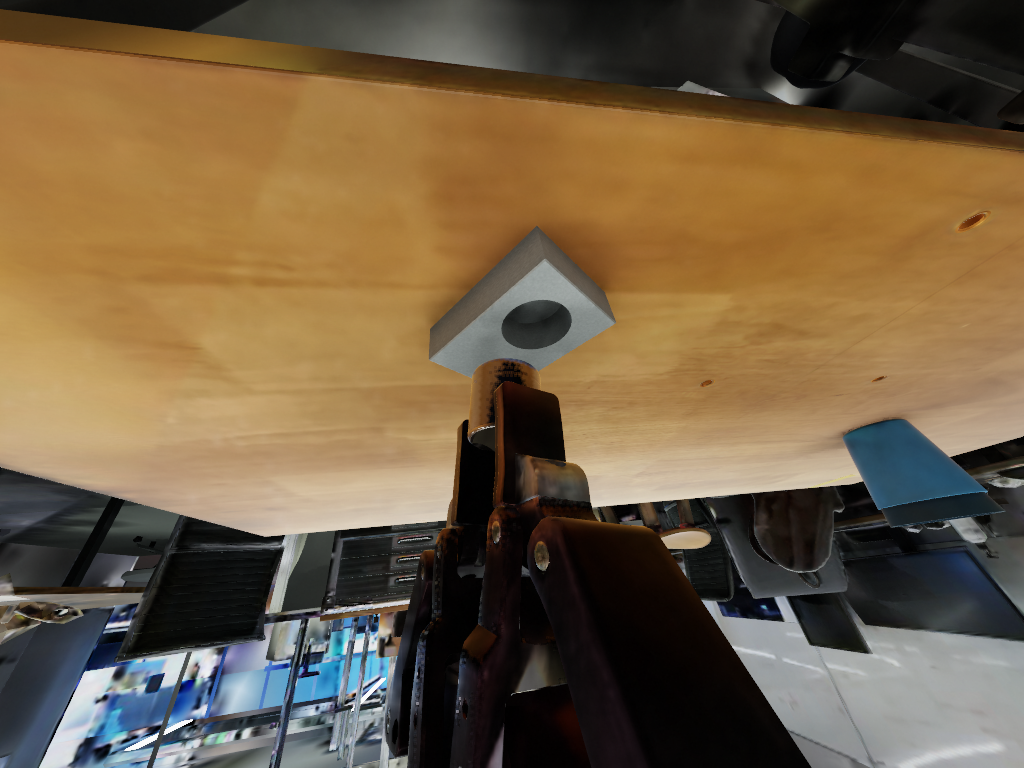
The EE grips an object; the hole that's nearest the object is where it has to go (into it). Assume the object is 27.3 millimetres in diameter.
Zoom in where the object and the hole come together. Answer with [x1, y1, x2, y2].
[420, 240, 650, 470]
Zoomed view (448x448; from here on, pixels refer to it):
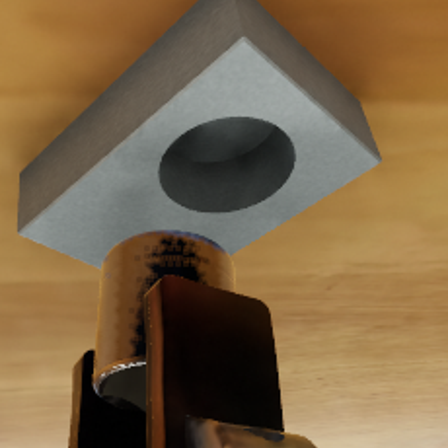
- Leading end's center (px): (168, 264)
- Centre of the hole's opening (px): (227, 169)
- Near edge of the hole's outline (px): (222, 117)
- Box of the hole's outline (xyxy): [158, 116, 295, 212]
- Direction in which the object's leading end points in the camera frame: [0.00, -0.85, 0.53]
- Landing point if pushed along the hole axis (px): (159, 190)
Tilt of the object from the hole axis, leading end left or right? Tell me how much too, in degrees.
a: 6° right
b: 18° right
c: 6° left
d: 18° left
a
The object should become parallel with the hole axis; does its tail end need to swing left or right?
Right
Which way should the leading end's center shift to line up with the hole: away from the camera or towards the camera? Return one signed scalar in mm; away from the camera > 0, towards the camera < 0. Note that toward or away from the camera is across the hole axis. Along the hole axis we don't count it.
-3.2
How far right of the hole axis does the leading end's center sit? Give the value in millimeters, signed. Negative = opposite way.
-15.4
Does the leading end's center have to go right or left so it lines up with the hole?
Right
